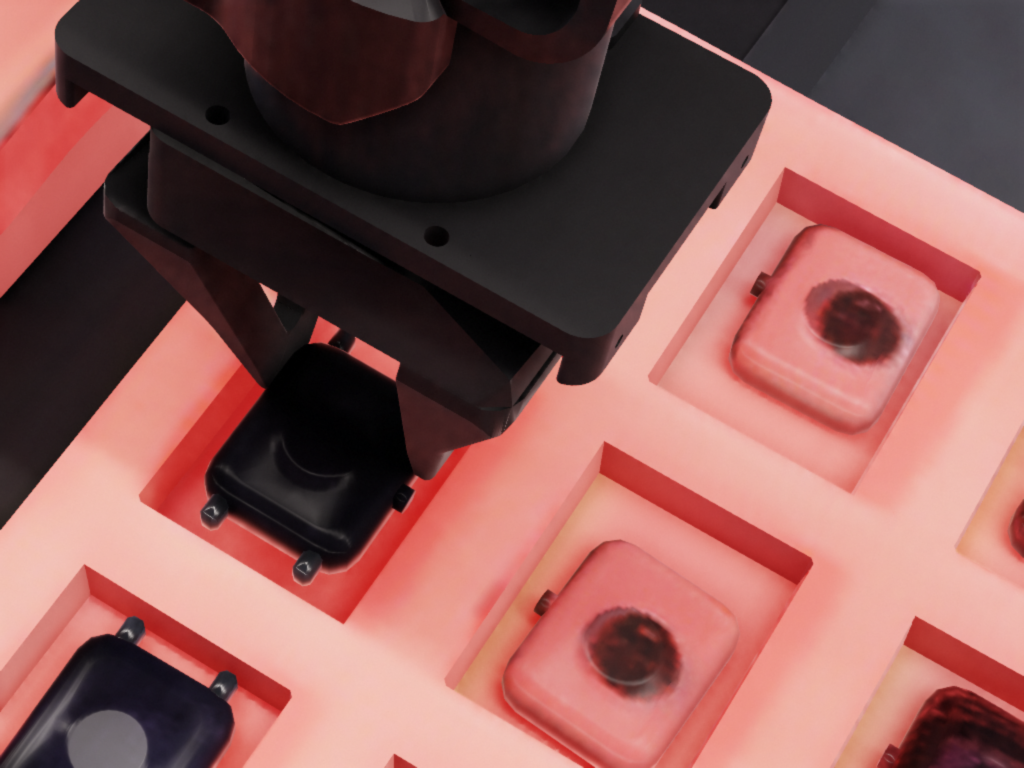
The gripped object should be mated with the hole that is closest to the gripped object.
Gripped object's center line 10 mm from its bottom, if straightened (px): [324, 442]
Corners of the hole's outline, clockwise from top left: [313, 271], [512, 389], [342, 628], [134, 499]
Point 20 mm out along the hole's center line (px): [328, 397]
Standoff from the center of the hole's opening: 1.1 mm
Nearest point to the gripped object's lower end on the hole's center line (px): [327, 440]
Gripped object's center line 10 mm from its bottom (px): [325, 441]
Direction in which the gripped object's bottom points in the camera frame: [-0.09, 0.48, 0.88]
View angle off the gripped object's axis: 26°
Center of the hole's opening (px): [327, 442]
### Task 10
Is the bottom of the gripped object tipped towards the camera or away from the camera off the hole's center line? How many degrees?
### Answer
Towards, 1°
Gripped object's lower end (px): [324, 464]
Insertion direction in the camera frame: [-0.08, 0.46, 0.89]
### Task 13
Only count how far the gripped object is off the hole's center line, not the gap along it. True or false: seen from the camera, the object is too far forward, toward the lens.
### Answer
True
